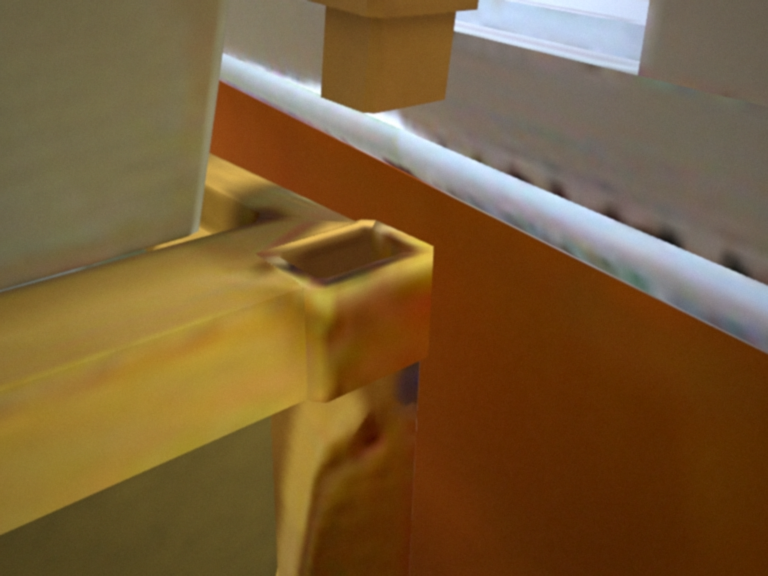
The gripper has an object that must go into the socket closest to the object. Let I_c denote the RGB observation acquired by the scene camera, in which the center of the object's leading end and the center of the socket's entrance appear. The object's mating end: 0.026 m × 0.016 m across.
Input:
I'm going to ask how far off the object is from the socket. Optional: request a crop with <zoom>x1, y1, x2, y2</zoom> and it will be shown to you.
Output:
<zoom>70, 0, 450, 380</zoom>
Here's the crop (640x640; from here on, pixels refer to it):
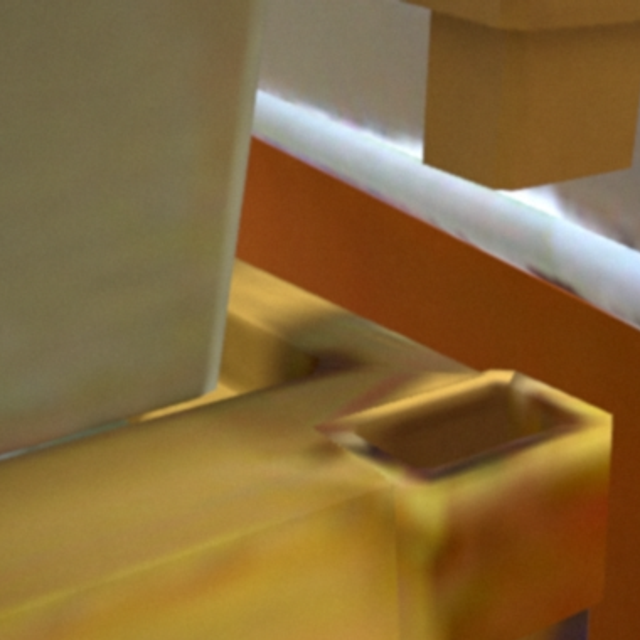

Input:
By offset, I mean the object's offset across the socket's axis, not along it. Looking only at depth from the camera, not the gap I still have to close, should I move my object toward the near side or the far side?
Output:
Toward the near side.

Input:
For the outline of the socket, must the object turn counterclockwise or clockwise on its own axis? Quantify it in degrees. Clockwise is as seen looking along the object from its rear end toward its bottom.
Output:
Clockwise, 6 degrees

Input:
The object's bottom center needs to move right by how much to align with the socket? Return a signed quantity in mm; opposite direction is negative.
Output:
-8.4

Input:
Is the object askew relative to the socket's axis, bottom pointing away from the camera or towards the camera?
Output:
Away

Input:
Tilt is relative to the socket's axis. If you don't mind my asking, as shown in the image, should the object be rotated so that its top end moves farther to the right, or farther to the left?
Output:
Its top end should move 4° farther to the left.

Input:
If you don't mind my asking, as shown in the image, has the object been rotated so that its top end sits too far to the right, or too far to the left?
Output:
Its top end sits 4° too far to the right.

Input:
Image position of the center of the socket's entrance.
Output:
(463, 424)

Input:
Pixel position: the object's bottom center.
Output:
(529, 163)

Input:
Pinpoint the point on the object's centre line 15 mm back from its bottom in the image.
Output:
(540, 44)

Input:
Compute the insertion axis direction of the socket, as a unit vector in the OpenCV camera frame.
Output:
[-0.02, 0.89, 0.45]

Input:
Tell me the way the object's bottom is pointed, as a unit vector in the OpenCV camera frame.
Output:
[-0.09, 0.88, 0.47]

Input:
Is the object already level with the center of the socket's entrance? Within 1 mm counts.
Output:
No

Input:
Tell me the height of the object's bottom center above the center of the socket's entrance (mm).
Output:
33.9 mm

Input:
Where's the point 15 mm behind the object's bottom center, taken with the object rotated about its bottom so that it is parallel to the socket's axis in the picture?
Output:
(531, 43)

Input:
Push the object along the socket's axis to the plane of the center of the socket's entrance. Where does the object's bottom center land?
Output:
(524, 404)
